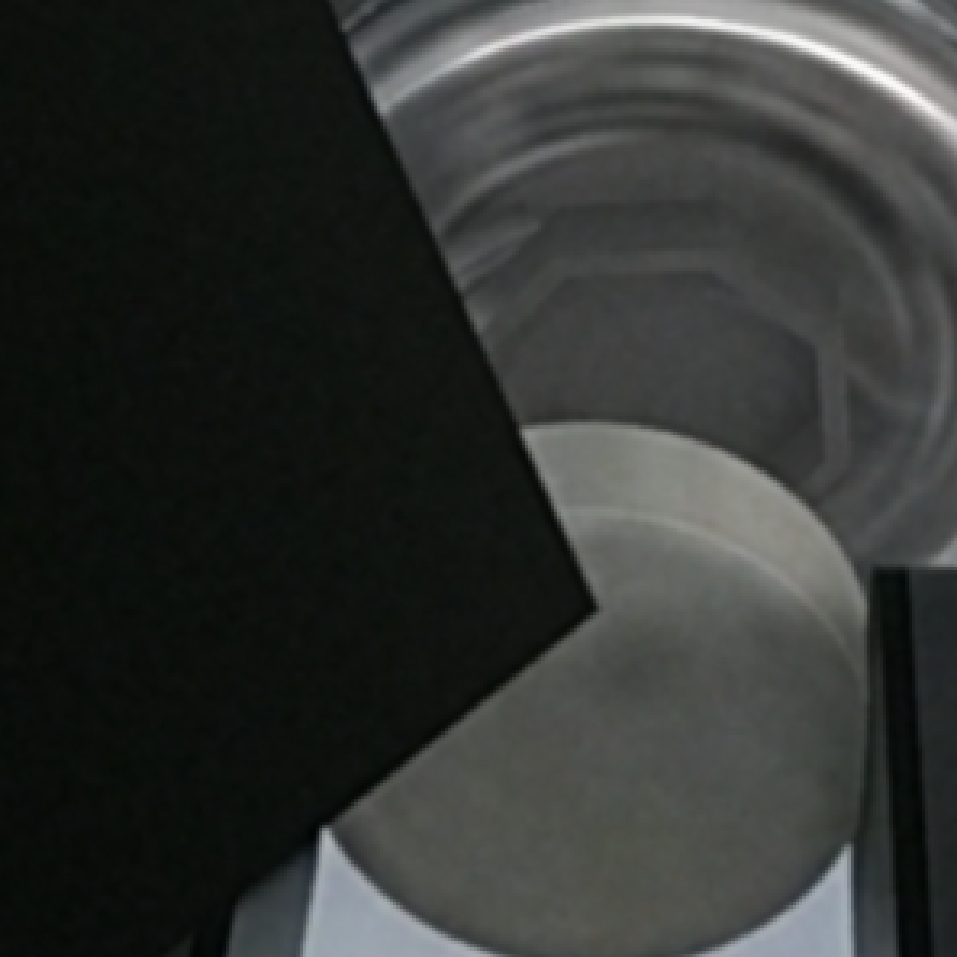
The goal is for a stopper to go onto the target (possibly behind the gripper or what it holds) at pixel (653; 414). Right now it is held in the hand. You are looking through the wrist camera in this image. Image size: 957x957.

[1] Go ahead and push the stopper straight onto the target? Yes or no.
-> No. Tilt the stopper's back end 3° away from the camera, pivoting on its leading end. Shift the stopper 2 mm right. Then push it straight on.

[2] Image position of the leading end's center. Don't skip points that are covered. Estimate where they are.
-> [594, 657]

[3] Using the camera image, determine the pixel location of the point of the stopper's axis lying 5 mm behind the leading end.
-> [589, 715]

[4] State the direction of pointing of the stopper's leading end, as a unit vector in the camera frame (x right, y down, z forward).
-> [0.03, -0.45, 0.89]

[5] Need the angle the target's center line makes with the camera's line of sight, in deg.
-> 36°

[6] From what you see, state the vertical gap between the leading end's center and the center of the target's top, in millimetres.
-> 23 mm

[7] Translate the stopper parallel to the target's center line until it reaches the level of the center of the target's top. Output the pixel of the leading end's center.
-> [612, 413]

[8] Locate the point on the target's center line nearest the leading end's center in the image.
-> [640, 658]

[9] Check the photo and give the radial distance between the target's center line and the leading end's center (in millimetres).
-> 2 mm
